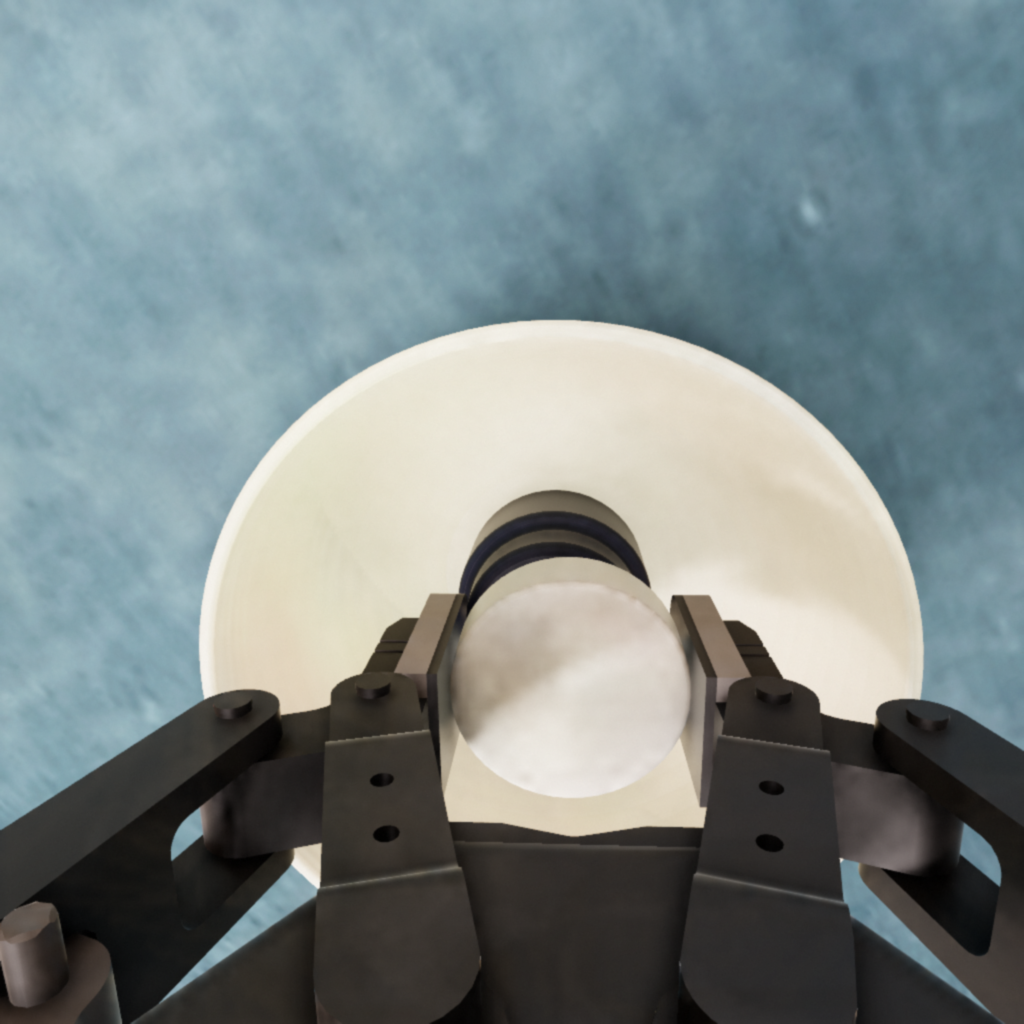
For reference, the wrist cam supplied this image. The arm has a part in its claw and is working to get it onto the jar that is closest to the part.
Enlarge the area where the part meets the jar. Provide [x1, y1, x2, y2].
[340, 480, 720, 860]
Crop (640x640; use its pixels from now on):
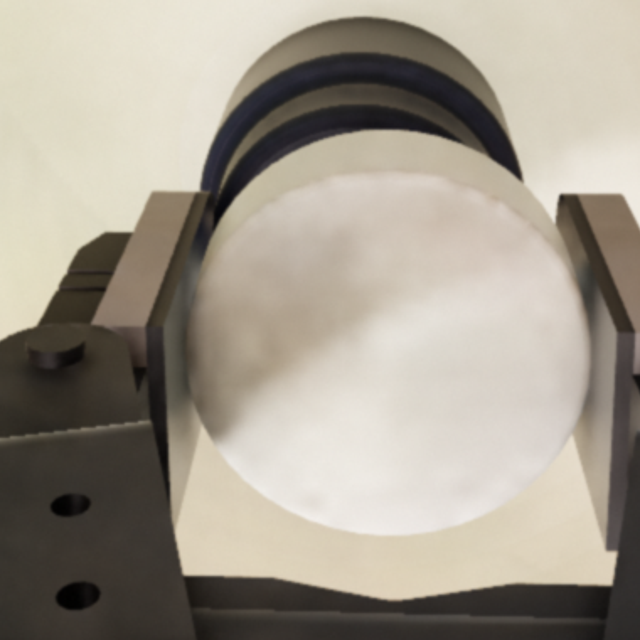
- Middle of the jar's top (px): (359,254)
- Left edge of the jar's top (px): (209,251)
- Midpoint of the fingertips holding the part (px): (384,290)
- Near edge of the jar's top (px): (360,111)
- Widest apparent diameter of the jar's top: 299 px
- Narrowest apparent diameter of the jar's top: 269 px
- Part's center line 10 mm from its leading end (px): (386,350)
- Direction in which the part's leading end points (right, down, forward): [0.06, -0.27, 0.96]
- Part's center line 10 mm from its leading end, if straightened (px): (386,350)
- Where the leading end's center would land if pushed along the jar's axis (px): (385,266)
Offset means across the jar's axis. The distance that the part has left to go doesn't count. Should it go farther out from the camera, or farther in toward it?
Farther in toward the camera, 1.4 mm.
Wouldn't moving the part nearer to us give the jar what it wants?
Yes
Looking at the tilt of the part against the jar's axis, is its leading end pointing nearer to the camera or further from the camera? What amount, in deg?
0°
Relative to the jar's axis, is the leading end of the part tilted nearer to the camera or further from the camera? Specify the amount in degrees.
0°
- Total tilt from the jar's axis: 0°
